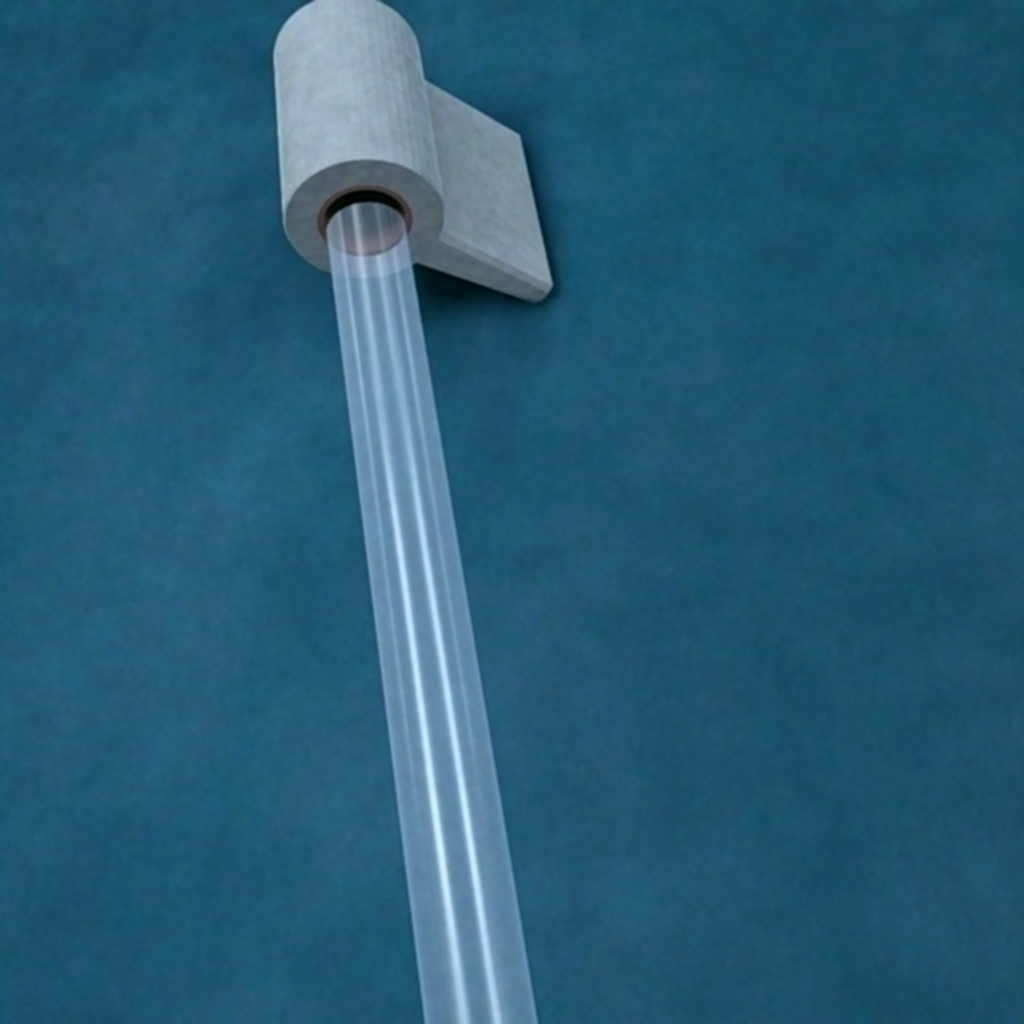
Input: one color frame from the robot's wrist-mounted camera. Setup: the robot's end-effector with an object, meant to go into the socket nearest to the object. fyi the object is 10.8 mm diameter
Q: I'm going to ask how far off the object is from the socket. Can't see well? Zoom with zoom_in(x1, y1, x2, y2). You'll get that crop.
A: zoom_in(200, 90, 570, 460)
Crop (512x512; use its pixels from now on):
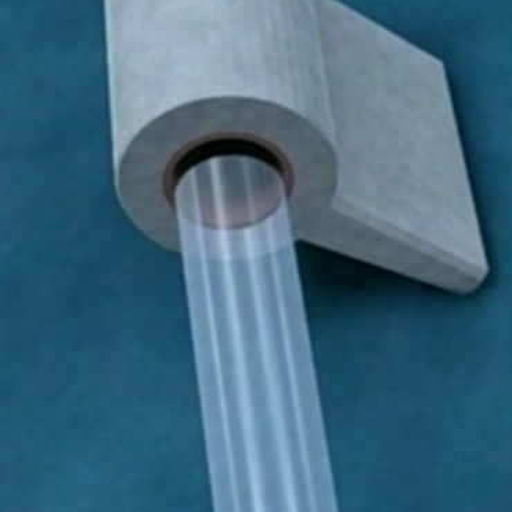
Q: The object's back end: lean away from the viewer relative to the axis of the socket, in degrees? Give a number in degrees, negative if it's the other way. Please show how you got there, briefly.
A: Leading end at [230, 194]
30 mm back along its center line: [266, 442]
If it were straight, that would be at [255, 430]
The difference has a component of 14.1 px away from the viewer
At about 6.76 px/mm, that's 14.1 / 6.76 = 2.1 mm
Its back end leans asin(2.1 / 30) = 4° that way, so its leading end points toward the viewer
Answer: 4
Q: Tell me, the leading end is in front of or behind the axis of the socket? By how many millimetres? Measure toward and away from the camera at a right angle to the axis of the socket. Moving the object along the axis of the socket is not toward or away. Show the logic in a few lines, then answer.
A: Leading end at [230, 194], socket at [228, 182]
Gap along the axis ≈ 0.5 mm
Pushed straight in, it lands at [229, 191]
Its miss has a component of 8.4 px away from the viewer
Scale that way ≈ 7.47 px/mm
Offset = 8.4 / 7.47 = 1.1 mm
Answer: 1.1 mm behind
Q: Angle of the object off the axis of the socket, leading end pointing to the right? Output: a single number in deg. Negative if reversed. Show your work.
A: Leading end at [230, 194]
30 mm back along its center line: [266, 442]
If it were straight, that would be at [255, 430]
The difference has a component of 9.1 px to the right
At about 11.04 px/mm, that's 9.1 / 11.04 = 0.8 mm
Its back end leans asin(0.8 / 30) = 2° that way, so its leading end points to the left
Answer: -2
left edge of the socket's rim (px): [170, 187]
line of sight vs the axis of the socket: 44 degrees
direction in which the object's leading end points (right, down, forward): [-0.17, -0.87, 0.46]
